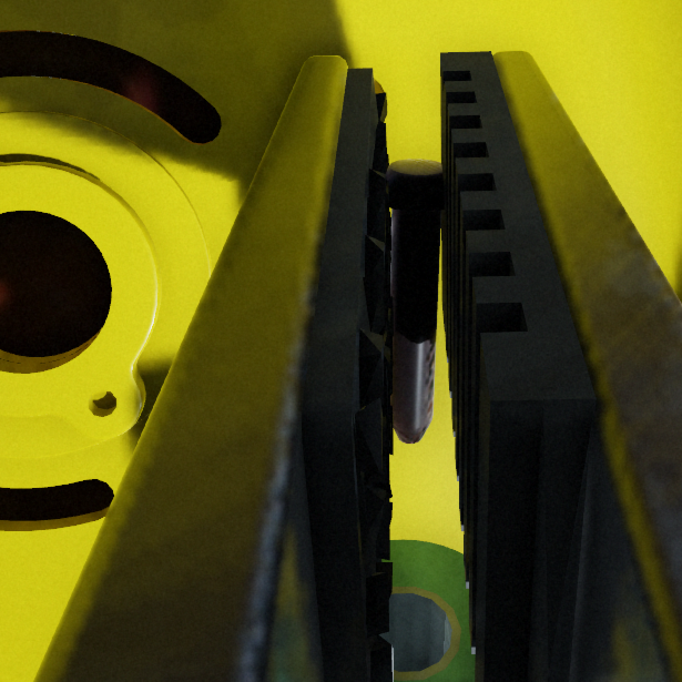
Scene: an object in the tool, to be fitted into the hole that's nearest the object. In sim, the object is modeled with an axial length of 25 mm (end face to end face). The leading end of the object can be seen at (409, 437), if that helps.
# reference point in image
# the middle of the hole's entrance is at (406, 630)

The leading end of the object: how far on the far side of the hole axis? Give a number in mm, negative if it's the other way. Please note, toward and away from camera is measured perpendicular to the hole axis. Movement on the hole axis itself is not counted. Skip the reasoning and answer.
6.7
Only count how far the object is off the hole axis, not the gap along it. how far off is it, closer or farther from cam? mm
farther, 6.7 mm
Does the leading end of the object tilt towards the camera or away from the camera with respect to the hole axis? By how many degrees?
towards, 6°
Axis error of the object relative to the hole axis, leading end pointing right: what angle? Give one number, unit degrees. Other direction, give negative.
0
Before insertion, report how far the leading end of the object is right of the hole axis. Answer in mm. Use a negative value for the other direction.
-0.3
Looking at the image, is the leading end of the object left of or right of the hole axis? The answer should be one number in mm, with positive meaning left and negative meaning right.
0.3
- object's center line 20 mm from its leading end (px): (416, 218)
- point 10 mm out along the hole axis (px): (409, 535)
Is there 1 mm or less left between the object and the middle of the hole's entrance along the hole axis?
no
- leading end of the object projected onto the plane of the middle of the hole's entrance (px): (405, 566)
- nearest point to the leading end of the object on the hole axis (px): (411, 492)
